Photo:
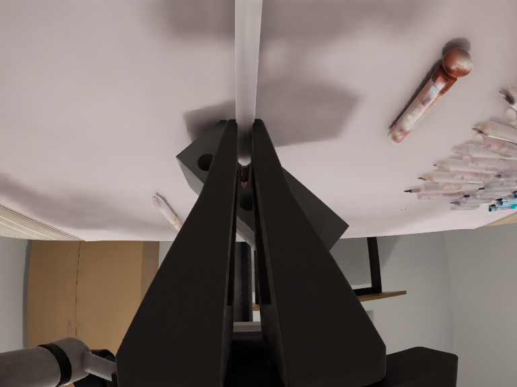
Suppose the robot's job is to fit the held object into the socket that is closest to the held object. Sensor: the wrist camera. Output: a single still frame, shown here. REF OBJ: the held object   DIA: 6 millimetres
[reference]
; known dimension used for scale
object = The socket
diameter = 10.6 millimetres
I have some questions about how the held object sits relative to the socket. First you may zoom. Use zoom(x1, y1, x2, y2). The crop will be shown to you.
zoom(180, 120, 280, 220)
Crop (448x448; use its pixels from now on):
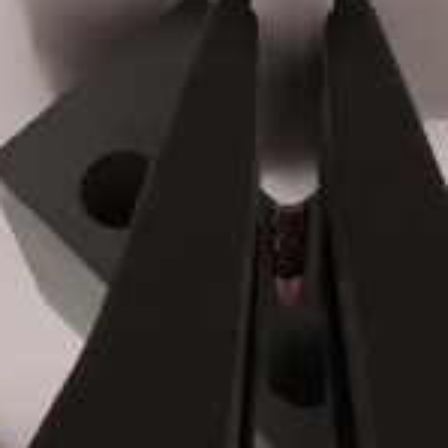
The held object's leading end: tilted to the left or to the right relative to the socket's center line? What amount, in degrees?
Right, 1 degree
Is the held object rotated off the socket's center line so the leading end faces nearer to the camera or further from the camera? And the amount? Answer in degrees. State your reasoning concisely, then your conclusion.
If it were straight, the held object would be seen about 22° from end-on
It's seen about 29° from end-on
Its rear end leans 29 - 22 = 7° further from the camera, so its leading end points nearer to the camera
Answer: Nearer, 7 degrees
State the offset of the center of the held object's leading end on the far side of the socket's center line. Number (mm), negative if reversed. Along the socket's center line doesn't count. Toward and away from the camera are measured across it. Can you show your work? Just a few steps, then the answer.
Leading end at (287, 303), socket at (308, 362)
Gap along the axis ≈ 12.1 mm
Pushed straight in, it lands at (286, 344)
Its miss has a component of 16.2 px further from the camera
Scale that way ≈ 8.42 px/mm
Offset = 16.2 / 8.42 = 1.9 mm
Answer: 1.9
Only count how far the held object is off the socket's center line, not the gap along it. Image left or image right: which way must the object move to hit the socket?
Image right
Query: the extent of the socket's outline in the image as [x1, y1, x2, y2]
[262, 318, 355, 406]
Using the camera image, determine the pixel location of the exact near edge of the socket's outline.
(306, 407)
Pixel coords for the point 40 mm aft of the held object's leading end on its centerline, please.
(291, 43)
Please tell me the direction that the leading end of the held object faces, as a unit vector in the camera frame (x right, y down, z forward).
[-0.05, 0.46, 0.88]
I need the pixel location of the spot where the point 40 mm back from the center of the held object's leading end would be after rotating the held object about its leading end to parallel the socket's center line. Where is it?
(295, 93)
